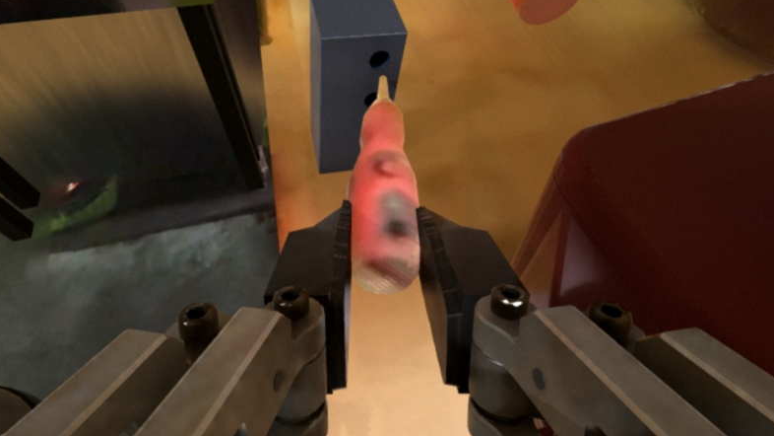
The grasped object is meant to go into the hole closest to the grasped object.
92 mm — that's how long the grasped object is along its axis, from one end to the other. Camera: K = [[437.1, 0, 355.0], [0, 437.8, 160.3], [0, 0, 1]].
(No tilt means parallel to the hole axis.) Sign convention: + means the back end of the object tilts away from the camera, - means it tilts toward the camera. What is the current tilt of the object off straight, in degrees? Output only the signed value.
-12
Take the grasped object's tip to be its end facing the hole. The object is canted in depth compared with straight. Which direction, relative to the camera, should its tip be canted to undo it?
Toward the camera
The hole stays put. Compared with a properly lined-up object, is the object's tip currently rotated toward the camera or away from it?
The tip is rotated 12° away from the camera.
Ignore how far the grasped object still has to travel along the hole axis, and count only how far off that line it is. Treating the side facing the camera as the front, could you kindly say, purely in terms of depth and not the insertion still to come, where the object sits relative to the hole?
Behind it
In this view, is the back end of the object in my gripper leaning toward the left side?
Yes
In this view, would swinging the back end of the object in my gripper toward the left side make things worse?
Yes
